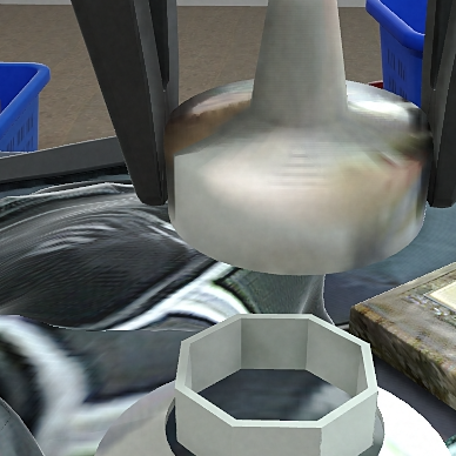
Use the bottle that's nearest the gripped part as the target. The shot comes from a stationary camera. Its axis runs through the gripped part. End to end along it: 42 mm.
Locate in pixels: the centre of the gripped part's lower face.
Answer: [295, 209]
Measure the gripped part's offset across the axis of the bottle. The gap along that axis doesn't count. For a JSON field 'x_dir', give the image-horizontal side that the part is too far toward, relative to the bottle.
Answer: right
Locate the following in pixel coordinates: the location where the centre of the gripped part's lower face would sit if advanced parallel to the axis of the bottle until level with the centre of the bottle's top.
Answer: [291, 329]
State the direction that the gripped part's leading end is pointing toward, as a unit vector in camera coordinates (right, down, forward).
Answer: [0.01, 0.79, 0.62]
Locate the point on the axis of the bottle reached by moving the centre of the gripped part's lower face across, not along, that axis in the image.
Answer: [277, 238]
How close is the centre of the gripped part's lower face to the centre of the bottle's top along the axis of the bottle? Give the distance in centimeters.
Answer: 2.09 cm
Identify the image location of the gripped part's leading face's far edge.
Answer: [295, 152]
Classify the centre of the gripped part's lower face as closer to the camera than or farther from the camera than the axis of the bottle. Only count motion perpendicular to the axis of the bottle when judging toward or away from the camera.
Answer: farther
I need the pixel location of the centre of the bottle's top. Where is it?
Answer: [275, 364]
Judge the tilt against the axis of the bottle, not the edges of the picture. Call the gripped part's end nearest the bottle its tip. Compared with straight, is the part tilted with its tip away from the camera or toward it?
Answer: It's tilted with its tip away from the camera.
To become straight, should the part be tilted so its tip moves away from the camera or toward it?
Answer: It should be tilted so its tip moves toward the camera.
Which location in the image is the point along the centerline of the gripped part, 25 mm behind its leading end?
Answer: [301, 37]
